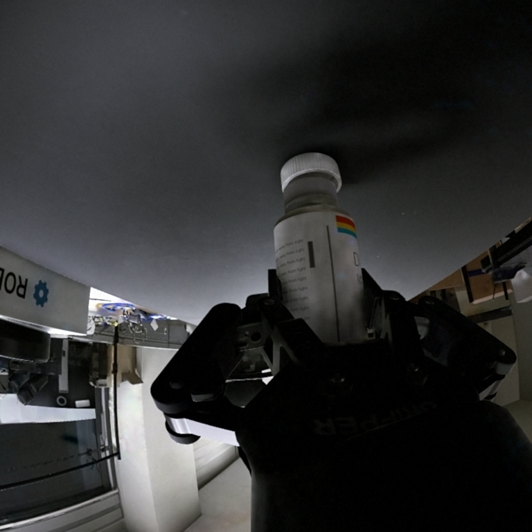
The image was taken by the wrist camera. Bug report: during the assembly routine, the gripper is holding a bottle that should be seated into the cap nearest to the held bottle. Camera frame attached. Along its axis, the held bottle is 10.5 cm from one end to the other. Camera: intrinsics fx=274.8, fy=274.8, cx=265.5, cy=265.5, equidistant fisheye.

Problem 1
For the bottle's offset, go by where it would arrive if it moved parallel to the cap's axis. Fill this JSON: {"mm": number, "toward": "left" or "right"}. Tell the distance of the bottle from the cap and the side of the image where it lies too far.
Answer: {"mm": 2, "toward": "left"}

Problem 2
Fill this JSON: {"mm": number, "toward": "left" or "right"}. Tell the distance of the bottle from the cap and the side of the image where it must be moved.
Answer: {"mm": 2, "toward": "right"}

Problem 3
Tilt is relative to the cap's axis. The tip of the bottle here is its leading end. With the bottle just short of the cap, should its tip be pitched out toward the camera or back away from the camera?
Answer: Back away from the camera

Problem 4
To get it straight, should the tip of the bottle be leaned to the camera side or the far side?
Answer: Lean it 4° to the far side.
